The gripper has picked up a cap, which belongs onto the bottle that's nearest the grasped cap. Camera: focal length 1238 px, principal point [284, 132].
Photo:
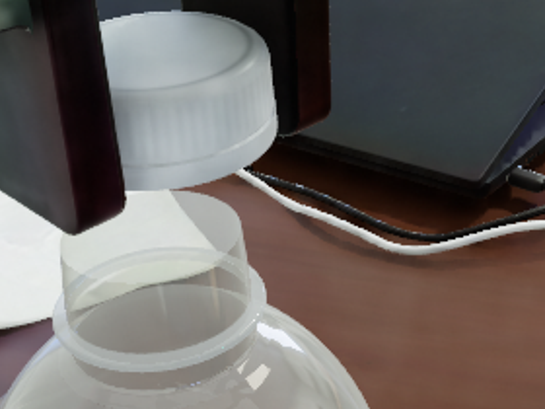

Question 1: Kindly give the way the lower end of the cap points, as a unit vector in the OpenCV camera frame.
[0.05, 0.89, 0.45]
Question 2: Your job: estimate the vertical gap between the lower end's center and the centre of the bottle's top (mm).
17 mm
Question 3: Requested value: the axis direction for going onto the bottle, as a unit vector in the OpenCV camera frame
[0.07, 0.90, 0.43]
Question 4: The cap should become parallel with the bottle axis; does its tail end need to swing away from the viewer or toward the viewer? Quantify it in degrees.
away, 1°
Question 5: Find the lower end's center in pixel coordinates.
[163, 135]
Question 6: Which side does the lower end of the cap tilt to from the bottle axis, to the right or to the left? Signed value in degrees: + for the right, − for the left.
0
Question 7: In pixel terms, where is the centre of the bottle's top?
[150, 233]
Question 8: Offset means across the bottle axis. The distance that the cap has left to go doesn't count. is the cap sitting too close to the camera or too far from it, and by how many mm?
too close to the camera, 5 mm
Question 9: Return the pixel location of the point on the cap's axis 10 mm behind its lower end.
[155, 62]
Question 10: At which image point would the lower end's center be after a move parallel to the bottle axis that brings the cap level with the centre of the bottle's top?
[176, 249]
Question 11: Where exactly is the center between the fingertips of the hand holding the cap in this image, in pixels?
[163, 152]
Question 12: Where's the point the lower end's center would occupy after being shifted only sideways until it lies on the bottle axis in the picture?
[136, 122]
